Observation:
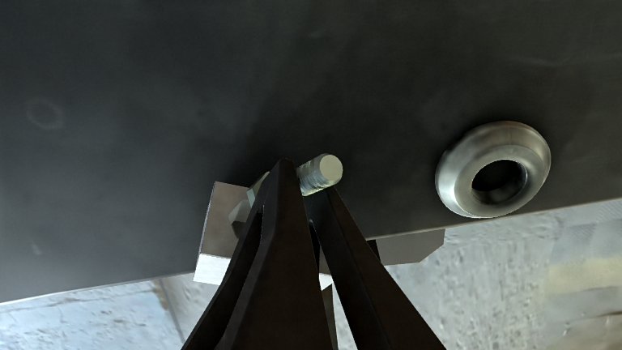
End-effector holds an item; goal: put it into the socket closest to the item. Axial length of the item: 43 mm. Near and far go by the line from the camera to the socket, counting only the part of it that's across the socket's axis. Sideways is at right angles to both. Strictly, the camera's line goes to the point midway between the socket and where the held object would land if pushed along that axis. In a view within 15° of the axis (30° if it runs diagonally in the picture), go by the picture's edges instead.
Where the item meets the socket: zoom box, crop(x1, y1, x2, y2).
crop(140, 70, 350, 280)
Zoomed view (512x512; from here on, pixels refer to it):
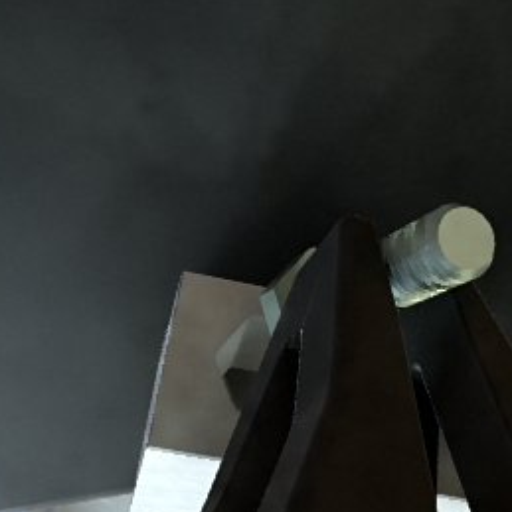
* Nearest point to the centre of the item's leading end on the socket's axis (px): (290, 331)
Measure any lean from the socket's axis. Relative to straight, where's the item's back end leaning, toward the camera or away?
It's leaning toward the camera.
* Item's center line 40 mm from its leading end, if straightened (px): (385, 172)
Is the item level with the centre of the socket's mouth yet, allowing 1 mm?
No
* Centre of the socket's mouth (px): (272, 366)
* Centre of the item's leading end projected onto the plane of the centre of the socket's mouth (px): (292, 348)
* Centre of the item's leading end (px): (311, 313)
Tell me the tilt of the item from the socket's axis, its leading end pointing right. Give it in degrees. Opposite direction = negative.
-14.4
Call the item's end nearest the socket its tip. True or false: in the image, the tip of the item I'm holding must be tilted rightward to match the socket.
True
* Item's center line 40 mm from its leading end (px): (452, 245)
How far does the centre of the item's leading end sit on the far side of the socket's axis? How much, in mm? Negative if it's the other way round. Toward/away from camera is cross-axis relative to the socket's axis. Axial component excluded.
+3.9
